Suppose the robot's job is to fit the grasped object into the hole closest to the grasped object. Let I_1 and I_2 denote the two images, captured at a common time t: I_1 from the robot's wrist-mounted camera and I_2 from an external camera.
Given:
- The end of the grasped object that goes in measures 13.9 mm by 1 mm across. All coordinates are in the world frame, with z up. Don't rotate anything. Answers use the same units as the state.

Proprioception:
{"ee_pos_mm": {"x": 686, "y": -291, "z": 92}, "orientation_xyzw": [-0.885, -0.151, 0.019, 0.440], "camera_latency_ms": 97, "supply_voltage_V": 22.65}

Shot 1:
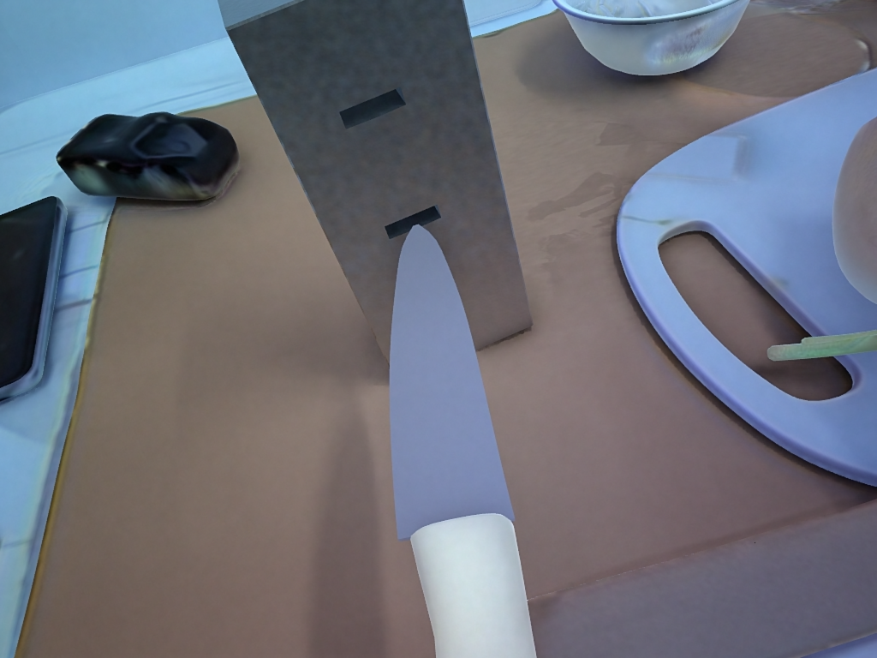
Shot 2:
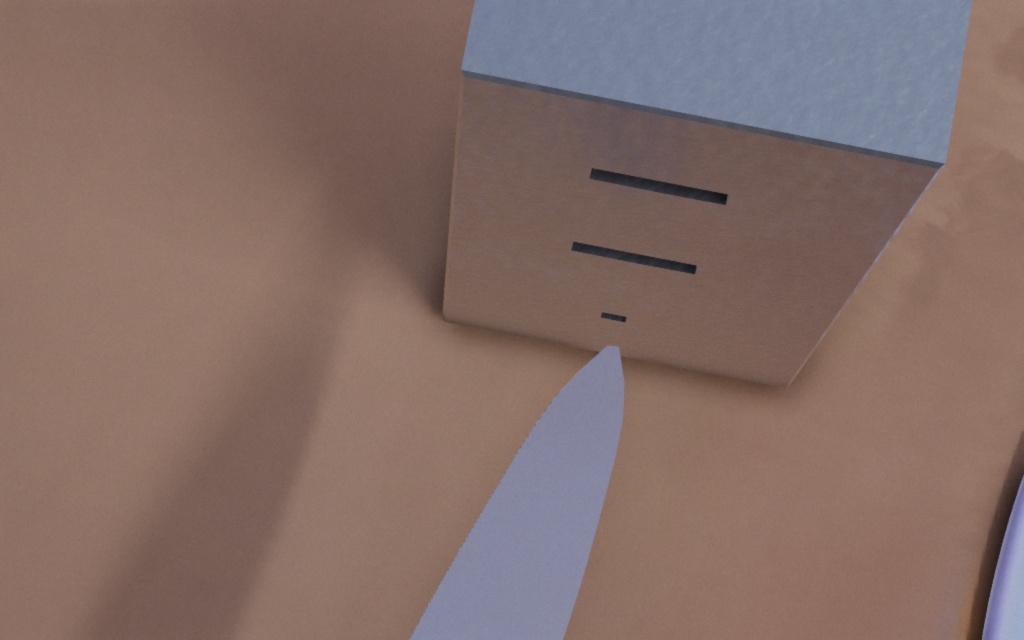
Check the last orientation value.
[-0.885, -0.151, 0.019, 0.440]
